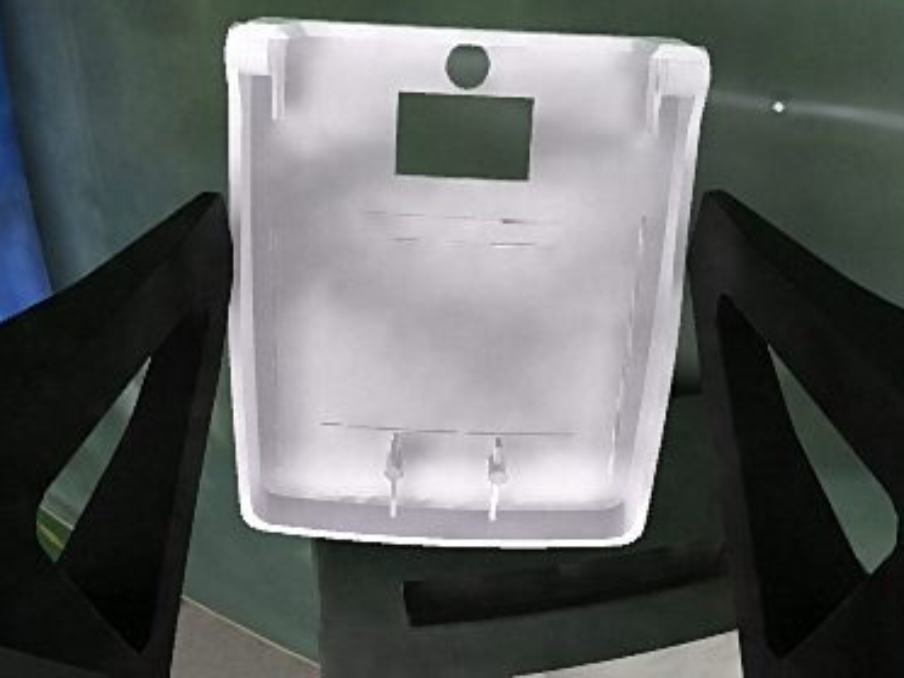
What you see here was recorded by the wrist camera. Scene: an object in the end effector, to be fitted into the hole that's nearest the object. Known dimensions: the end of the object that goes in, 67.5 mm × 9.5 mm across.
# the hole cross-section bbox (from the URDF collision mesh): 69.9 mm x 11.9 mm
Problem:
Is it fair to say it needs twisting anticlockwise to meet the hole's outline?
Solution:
Yes
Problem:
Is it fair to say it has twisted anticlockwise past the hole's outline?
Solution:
No
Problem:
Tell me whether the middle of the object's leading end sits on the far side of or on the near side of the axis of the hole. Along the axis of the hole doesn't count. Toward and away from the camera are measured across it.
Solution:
Near side
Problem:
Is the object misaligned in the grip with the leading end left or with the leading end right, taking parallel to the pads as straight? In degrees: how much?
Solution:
2 deg left
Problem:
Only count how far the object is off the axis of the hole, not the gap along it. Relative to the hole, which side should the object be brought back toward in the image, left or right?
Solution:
Right
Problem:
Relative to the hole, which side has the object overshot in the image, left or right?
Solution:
Left
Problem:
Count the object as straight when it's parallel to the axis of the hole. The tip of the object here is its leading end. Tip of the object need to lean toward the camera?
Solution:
No
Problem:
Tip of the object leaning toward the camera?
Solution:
Yes
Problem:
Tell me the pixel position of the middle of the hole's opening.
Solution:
[582, 583]
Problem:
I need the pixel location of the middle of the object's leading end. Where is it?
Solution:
[442, 529]
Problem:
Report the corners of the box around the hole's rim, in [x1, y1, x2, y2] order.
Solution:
[401, 532, 751, 627]
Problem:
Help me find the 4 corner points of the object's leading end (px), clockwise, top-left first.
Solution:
[257, 497], [626, 512], [636, 545], [246, 529]
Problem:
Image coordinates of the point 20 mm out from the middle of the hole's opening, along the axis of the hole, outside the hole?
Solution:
[597, 518]
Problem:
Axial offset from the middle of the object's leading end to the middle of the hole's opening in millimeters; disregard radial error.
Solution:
24.3 mm
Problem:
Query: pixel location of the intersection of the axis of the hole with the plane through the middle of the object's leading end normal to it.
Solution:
[600, 502]
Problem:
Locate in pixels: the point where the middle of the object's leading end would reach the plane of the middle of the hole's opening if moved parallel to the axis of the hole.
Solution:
[436, 609]
